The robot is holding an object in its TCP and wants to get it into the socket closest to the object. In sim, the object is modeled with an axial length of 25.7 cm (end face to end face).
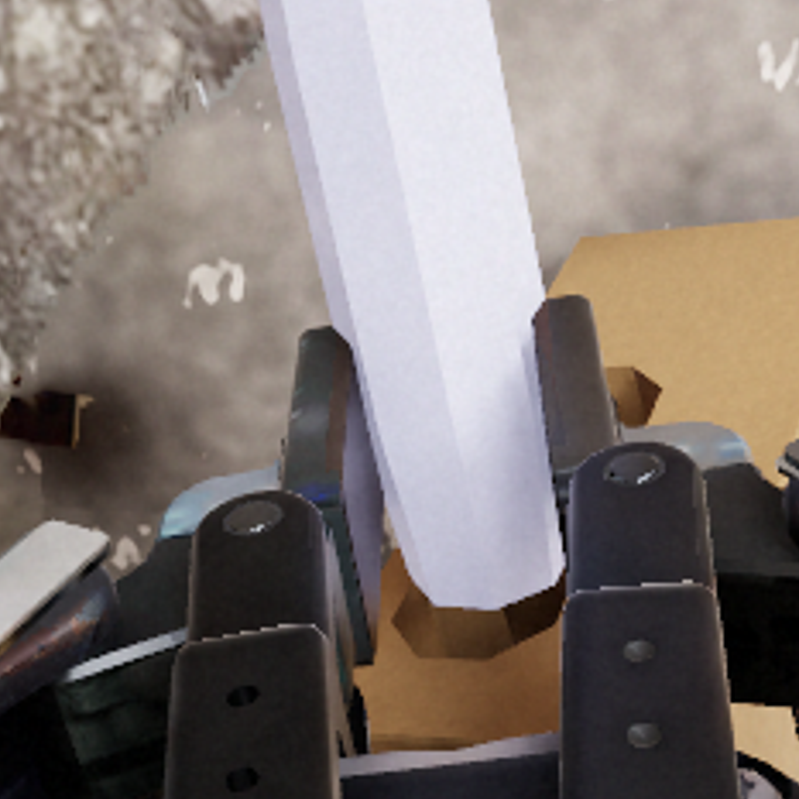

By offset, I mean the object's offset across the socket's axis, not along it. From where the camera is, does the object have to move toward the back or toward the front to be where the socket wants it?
back

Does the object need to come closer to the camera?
No.

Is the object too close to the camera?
Yes.

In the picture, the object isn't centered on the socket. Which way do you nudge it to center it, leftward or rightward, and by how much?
Leftward, 2 mm

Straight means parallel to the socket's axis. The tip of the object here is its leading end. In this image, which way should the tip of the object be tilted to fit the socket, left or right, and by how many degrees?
Right, 5.8 degrees

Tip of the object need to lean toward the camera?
No
